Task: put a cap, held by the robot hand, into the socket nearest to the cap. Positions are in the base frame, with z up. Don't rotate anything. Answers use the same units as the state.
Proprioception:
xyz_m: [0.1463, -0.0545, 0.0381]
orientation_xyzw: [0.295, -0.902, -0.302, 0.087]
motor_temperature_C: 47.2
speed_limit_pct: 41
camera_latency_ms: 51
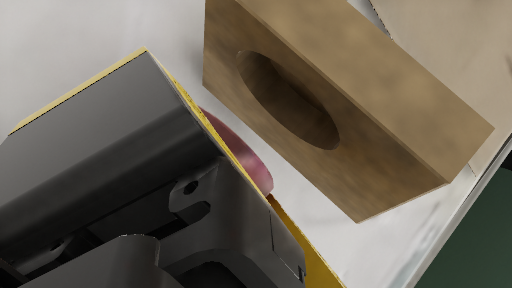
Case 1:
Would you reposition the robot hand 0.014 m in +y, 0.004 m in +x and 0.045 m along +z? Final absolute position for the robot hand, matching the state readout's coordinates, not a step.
[0.1503, -0.0405, 0.0831]
